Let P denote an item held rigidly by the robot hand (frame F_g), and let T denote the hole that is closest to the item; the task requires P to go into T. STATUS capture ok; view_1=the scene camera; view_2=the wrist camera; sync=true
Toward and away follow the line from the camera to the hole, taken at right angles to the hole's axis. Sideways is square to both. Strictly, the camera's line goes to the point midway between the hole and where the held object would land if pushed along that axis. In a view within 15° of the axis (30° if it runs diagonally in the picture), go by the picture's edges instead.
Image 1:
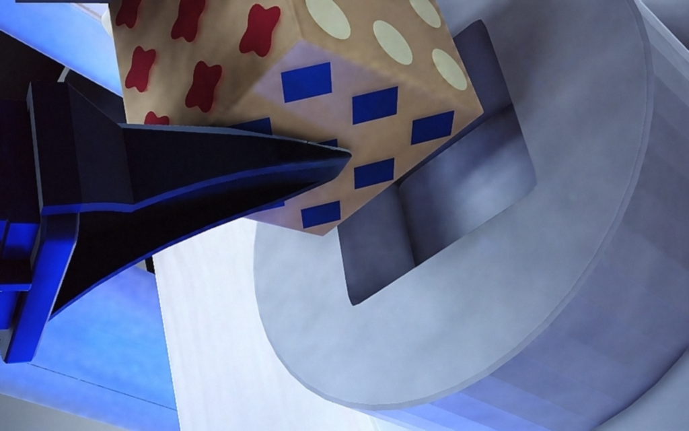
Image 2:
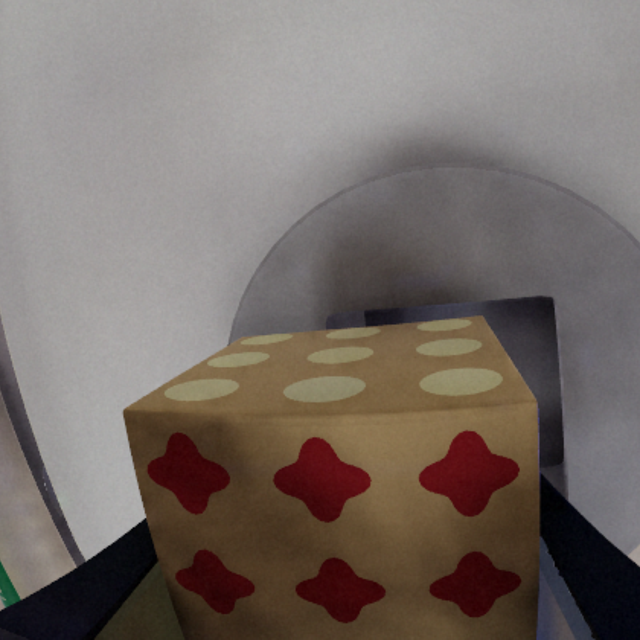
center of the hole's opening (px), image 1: (416, 159)
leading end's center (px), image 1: (369, 91)
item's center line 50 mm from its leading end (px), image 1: (215, 29)
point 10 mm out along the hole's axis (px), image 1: (391, 143)
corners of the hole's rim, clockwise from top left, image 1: (323, 140), (481, 13), (542, 184), (350, 310)
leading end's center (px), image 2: (372, 440)
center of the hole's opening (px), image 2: (446, 419)
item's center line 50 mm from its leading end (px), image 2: (346, 563)
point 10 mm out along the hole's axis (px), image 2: (439, 432)
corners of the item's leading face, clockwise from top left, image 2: (240, 334), (482, 313), (498, 526), (277, 538)
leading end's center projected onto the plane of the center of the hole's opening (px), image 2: (389, 420)
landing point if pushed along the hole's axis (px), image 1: (408, 117)
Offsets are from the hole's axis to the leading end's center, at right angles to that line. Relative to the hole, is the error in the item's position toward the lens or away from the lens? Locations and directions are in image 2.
Away from the lens
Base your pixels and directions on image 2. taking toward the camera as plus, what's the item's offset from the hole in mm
-9 mm
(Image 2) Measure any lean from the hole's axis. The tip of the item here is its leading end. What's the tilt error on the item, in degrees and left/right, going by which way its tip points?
11.5° left
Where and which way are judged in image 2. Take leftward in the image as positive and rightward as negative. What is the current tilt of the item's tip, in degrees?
11.5°
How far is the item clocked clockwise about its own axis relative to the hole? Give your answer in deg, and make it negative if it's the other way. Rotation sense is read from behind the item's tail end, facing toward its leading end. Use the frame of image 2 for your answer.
0.9
